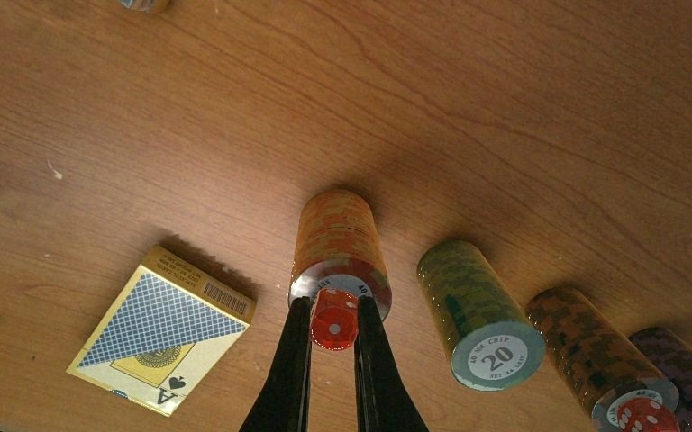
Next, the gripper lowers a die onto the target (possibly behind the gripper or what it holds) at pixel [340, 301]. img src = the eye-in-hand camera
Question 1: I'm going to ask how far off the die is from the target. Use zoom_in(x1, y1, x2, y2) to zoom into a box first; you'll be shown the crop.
zoom_in(220, 160, 470, 410)
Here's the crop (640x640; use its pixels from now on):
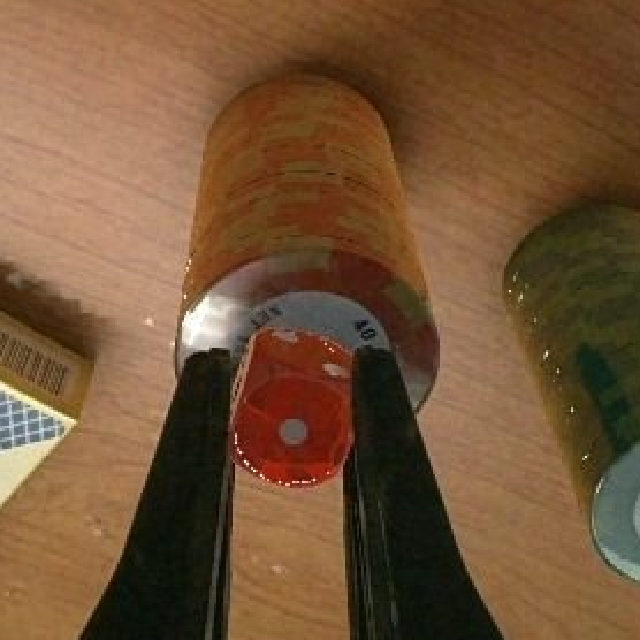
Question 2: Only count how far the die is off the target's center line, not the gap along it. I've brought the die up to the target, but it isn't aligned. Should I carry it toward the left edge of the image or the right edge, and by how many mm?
The right edge, 2.5 mm
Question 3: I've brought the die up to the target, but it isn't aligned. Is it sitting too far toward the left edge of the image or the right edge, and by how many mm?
The left edge, 2.5 mm
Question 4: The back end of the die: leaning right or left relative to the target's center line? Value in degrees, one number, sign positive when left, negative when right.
-1
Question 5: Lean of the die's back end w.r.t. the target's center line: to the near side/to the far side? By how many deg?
Near side, 15 degrees
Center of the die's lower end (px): (291, 380)
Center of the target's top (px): (307, 362)
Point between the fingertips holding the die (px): (289, 368)
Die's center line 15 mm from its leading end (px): (293, 428)
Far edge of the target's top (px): (310, 464)
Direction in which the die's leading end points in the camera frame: [-0.05, -0.18, 0.98]
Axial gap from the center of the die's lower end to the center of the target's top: 4.0 mm
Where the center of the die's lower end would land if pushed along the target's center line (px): (291, 363)
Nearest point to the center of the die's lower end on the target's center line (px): (308, 379)
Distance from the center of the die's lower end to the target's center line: 2.5 mm
